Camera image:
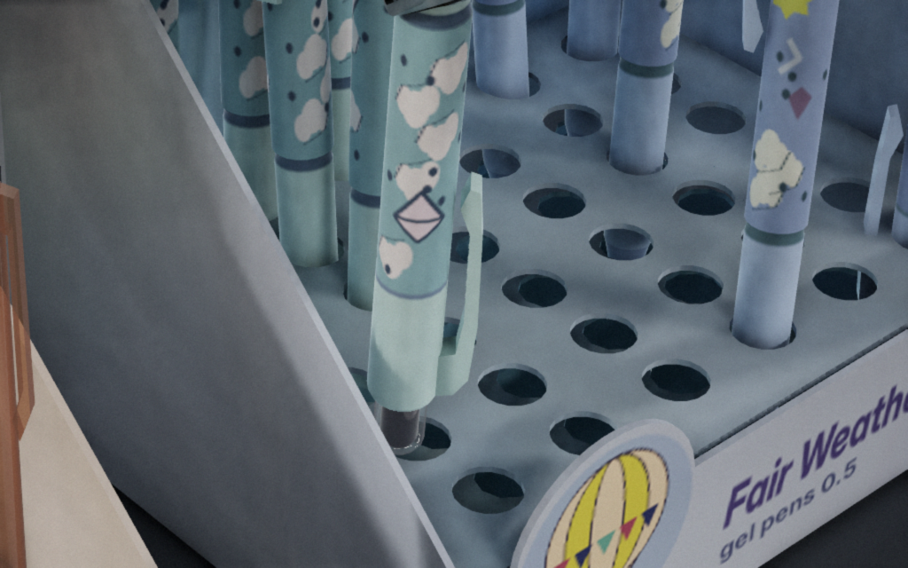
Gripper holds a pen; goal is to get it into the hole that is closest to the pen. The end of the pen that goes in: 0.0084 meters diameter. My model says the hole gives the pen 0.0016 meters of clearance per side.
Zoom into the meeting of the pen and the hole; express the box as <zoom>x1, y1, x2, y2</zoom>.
<zoom>290, 270, 530, 510</zoom>
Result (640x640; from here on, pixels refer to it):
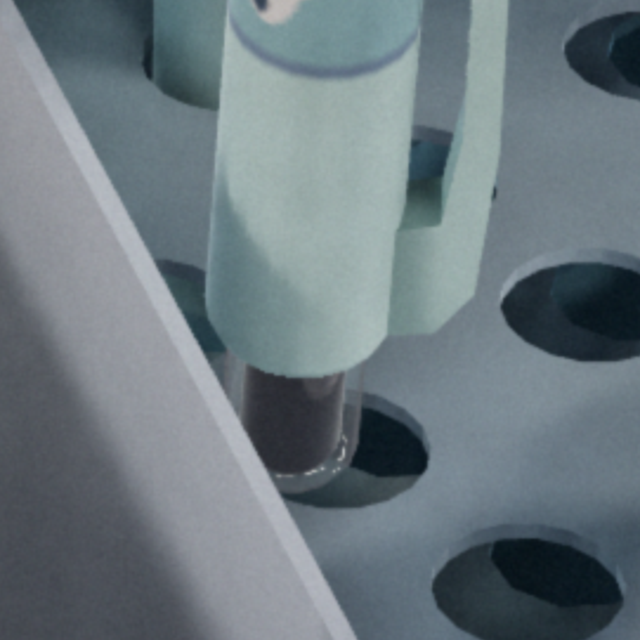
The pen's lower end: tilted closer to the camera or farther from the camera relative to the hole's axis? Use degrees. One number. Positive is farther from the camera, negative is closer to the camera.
6
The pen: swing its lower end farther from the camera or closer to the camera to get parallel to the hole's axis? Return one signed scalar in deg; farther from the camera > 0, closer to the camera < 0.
-6
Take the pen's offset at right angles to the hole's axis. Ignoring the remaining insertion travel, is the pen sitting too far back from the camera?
No.
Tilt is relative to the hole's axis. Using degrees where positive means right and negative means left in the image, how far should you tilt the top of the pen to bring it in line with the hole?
-2°
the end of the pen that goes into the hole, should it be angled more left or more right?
right
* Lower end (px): (287, 455)
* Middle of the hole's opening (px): (335, 449)
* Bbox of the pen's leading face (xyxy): [219, 406, 355, 505]
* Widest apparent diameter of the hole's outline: 190 px
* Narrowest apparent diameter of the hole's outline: 122 px
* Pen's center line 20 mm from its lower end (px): (306, 220)
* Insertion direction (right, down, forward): [-0.03, 0.80, 0.60]
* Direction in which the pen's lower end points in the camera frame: [-0.07, 0.73, 0.68]
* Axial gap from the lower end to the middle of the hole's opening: 2.2 mm
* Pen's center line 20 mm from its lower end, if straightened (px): (293, 196)
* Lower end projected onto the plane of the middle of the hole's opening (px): (287, 483)
